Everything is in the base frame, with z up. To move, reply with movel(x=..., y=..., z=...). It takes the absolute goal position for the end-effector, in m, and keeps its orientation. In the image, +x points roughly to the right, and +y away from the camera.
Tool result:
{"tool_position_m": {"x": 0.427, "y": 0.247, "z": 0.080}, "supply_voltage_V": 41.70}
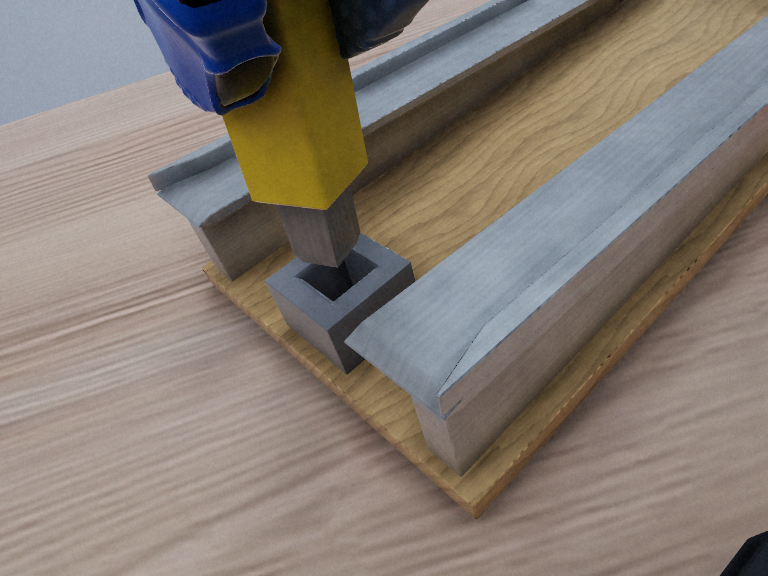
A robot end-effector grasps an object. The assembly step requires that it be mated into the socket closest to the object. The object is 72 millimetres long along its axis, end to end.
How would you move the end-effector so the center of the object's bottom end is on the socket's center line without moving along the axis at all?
movel(x=0.426, y=0.252, z=0.080)
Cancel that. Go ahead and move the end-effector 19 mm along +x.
movel(x=0.446, y=0.247, z=0.080)
